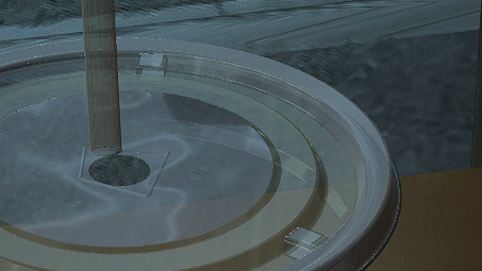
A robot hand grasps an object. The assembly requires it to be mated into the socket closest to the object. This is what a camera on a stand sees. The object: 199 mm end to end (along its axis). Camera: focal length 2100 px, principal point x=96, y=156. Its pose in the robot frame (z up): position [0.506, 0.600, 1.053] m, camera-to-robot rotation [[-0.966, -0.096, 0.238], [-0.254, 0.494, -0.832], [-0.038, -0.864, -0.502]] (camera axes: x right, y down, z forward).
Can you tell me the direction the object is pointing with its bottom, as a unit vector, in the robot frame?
[-0.08, 0.23, -0.97]
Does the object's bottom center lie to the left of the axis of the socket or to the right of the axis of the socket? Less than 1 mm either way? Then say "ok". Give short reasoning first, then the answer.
Bottom at x=105, y=151, socket at x=127, y=167
Gap along the axis ≈ 2.8 mm
Pushed straight in, it lands at x=106, y=164
Its miss has a component of 21.3 px left
Scale that way ≈ 5.49 px/mm
Offset = 21.3 / 5.49 = 3.9 mm
Answer: Left
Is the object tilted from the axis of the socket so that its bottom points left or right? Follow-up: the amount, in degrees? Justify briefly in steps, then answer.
Bottom at x=105, y=151
20 mm back along its center line: x=100, y=44
If it were straight, that would be at x=101, y=53
The difference has a component of 1.5 px left
At about 5.61 px/mm, that's 1.5 / 5.61 = 0.3 mm
Its top leans asin(0.3 / 20) = 1° that way, so its bottom points right
Answer: Right, 1°
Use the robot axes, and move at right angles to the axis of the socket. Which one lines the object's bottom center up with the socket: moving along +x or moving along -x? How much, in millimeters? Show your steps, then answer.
Move right ≈ 3.9 mm, along [-0.96, -0.26, 0.00]
Move to the far side ≈ -1.4 mm, along [0.26, -0.96, 0.00]
x: 3.9 × -0.96 + -1.4 × 0.26 = -4.1 mm
Answer: -x, 4.1 mm
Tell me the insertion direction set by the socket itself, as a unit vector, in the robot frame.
[0.00, 0.00, -1.00]
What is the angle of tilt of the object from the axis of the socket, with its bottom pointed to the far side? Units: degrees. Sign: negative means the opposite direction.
-14
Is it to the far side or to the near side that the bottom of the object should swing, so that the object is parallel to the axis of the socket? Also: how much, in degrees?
Far side, 14°
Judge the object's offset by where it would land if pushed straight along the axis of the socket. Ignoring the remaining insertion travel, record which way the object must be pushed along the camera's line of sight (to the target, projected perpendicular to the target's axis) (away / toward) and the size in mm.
Toward, 1.4 mm
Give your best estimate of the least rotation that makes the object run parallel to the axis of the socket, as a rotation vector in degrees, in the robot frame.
[-13, -4, 0]
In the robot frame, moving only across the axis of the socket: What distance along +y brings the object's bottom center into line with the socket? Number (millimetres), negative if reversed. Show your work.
Move right ≈ 3.9 mm, along [-0.96, -0.26, 0.00]
Move to the far side ≈ -1.4 mm, along [0.26, -0.96, 0.00]
y: 3.9 × -0.26 + -1.4 × -0.96 = 0.3 mm
Answer: 0.3
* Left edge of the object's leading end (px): x=89, y=152
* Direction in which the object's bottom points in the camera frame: [0.05, 0.96, 0.28]
